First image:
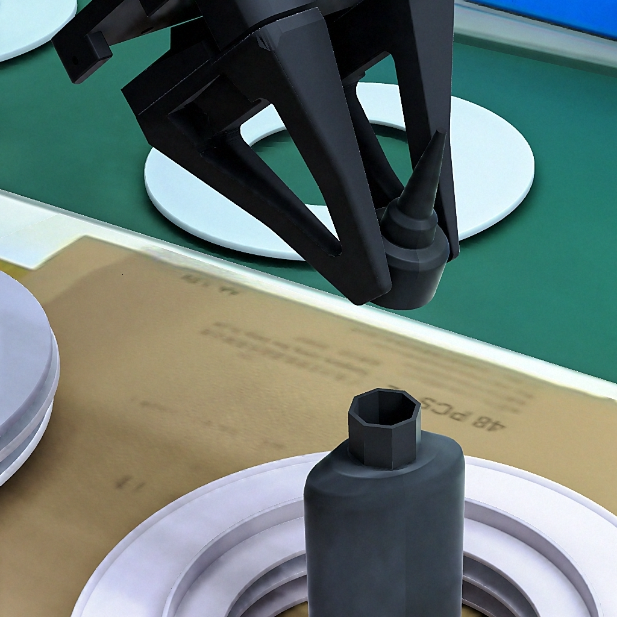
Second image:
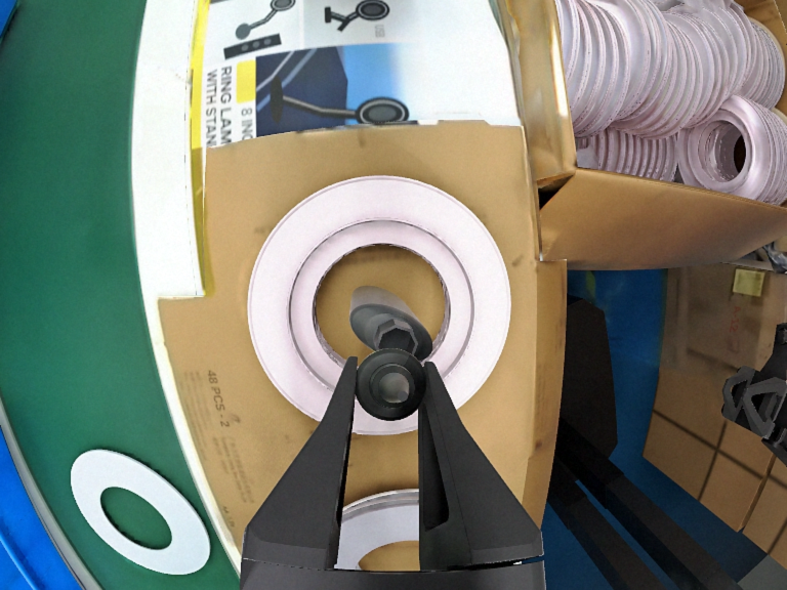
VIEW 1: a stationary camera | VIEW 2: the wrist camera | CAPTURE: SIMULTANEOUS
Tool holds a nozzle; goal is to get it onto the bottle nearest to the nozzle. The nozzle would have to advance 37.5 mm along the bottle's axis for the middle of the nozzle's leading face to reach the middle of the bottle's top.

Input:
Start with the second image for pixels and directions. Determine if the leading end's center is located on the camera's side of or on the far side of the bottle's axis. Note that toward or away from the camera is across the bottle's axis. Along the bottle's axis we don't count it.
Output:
Far side
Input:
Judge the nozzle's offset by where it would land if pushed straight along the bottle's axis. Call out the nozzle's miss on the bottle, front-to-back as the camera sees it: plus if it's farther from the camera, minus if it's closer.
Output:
+1 mm
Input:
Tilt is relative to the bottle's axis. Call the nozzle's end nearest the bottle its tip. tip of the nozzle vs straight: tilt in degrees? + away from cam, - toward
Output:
+17.9°
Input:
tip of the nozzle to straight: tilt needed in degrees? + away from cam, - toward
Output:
-17.9°
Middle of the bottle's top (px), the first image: [384, 407]
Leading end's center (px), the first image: [390, 278]
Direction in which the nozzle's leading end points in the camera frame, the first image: [-0.23, 0.73, 0.65]
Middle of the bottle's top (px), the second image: [396, 345]
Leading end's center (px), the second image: [388, 382]
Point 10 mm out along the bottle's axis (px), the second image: [399, 351]
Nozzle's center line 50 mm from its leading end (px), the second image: [401, 395]
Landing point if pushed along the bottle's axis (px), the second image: [381, 353]
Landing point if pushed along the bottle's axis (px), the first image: [390, 391]
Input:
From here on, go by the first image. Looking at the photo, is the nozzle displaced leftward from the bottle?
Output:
No
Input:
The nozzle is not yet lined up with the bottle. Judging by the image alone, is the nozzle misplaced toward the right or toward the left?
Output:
Toward the right
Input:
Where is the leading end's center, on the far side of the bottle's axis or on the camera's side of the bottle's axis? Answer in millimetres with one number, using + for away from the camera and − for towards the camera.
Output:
8
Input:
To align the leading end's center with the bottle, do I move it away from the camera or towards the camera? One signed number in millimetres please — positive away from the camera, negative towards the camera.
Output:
-8
